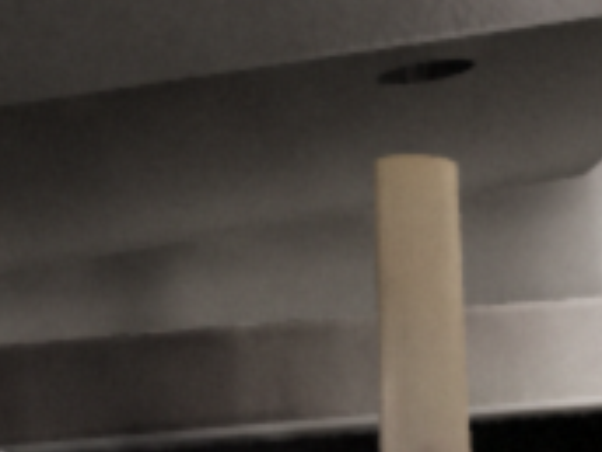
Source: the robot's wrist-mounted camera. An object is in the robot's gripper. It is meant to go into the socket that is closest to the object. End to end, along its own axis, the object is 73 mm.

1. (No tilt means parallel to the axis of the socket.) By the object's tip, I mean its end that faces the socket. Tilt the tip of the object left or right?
Left
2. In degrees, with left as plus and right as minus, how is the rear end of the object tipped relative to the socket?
+9°
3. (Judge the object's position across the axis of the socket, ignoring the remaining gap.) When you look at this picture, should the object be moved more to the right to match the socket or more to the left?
right
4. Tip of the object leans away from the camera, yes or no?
Yes
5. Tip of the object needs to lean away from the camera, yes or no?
No
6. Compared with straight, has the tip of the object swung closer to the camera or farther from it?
farther
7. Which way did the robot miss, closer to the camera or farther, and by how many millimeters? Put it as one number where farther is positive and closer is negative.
-4 mm
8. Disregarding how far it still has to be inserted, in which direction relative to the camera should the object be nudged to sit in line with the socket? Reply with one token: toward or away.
away
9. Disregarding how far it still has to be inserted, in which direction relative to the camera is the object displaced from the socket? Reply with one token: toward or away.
toward
